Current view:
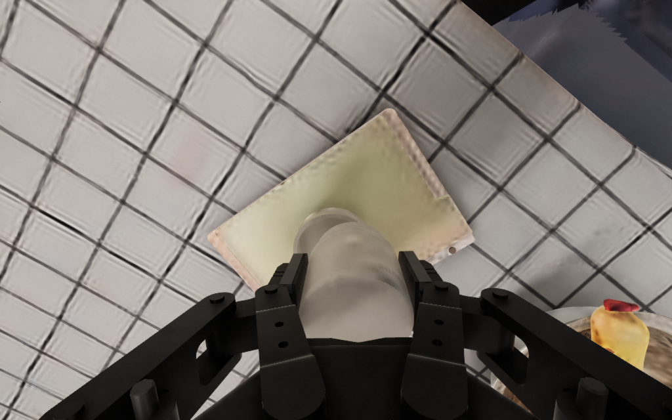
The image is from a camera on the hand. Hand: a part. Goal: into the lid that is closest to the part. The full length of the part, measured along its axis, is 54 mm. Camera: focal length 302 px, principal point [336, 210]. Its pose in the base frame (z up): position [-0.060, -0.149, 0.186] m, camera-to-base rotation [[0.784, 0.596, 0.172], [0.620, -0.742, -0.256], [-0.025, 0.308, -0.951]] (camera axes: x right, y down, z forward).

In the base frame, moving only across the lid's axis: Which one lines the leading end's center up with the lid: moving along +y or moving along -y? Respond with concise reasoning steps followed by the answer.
Move right ≈ -11.3 mm, along [0.79, 0.62, 0.00]
Move to the far side ≈ 0.6 mm, along [0.62, -0.79, 0.00]
y: -11.3 × 0.62 + 0.6 × -0.79 = -7.5 mm
Final answer: -y
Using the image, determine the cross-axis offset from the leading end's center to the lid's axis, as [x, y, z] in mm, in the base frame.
[-8.5, -7.5, 0.0]
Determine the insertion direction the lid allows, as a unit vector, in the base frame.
[0.00, 0.00, -1.00]
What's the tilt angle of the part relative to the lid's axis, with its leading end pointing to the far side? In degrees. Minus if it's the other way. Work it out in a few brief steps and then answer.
If it were straight, the part would be seen about 27° from end-on
It's seen about 31° from end-on
Its tail end leans 31 - 27 = 4° to the far side, so its leading end points to the near side
Final answer: -4
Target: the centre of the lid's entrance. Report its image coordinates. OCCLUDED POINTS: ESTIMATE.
[332, 251]
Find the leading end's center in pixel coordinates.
[352, 255]
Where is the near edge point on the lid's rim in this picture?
[332, 217]
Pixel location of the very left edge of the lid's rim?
[296, 251]
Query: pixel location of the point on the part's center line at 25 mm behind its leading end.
[353, 281]
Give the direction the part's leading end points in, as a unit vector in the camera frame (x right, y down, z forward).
[0.02, -0.38, 0.92]
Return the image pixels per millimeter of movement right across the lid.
1.7
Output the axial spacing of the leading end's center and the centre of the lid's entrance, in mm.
5.6 mm
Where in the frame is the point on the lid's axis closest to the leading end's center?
[332, 256]
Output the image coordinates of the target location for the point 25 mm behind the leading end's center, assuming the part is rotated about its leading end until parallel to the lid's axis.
[353, 278]
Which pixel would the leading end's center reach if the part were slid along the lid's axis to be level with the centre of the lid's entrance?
[352, 251]
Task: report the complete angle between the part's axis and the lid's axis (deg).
5 degrees
